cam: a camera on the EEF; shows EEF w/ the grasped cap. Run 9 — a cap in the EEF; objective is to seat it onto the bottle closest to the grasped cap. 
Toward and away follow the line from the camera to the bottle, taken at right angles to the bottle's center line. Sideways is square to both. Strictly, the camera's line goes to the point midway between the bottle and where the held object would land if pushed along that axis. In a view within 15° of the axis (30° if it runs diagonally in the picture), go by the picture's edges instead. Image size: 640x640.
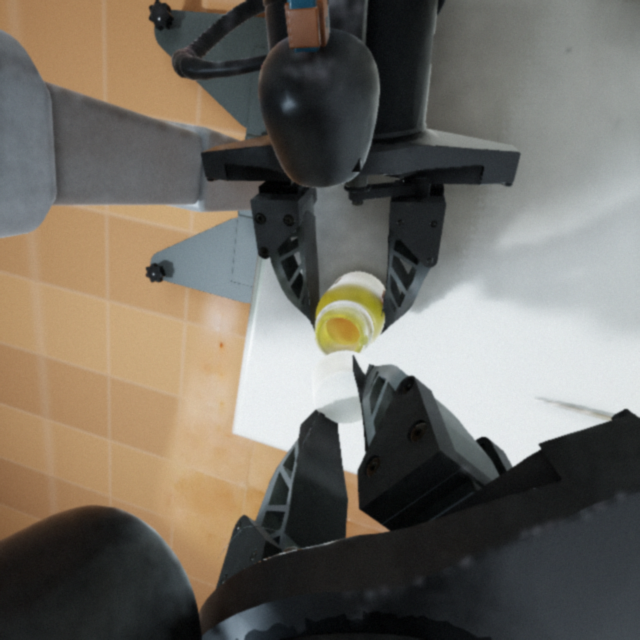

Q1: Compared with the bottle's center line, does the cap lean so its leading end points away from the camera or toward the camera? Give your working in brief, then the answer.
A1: Leading end at (343, 377)
10 mm back along its center line: (345, 389)
If it were straight, that would be at (340, 386)
The difference has a component of 1.5 px away from the camera
At about 1.88 px/mm, that's 1.5 / 1.88 = 0.8 mm
Its back end leans asin(0.8 / 10) = 5° that way, so its leading end points toward the camera
Final answer: toward

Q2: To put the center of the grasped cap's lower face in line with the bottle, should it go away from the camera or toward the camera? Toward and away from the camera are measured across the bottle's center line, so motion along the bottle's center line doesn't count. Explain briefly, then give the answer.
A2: Leading end at (343, 377), bottle at (340, 338)
Gap along the axis ≈ 10.6 mm
Pushed straight on, it lands at (346, 368)
Its miss has a component of 24.5 px away from the camera
Scale that way ≈ 1.78 px/mm
Offset = 24.5 / 1.78 = 13.8 mm
Final answer: toward

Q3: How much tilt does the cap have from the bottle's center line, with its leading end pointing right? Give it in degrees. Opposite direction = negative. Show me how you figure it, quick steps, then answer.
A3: Leading end at (343, 377)
10 mm back along its center line: (345, 389)
If it were straight, that would be at (340, 386)
The difference has a component of 6.4 px right
At about 2.15 px/mm, that's 6.4 / 2.15 = 3.0 mm
Its back end leans asin(3.0 / 10) = 17° that way, so its leading end points left
Final answer: -17

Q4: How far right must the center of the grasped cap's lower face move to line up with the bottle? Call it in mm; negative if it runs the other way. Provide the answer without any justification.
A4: -8.8

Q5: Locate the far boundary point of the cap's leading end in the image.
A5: (332, 400)

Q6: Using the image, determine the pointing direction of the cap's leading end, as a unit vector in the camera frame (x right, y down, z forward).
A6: [-0.04, -0.47, 0.88]

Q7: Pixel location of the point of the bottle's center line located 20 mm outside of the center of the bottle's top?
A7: (333, 353)

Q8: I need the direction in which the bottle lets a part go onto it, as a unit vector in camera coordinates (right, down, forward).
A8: [0.22, -0.29, 0.93]
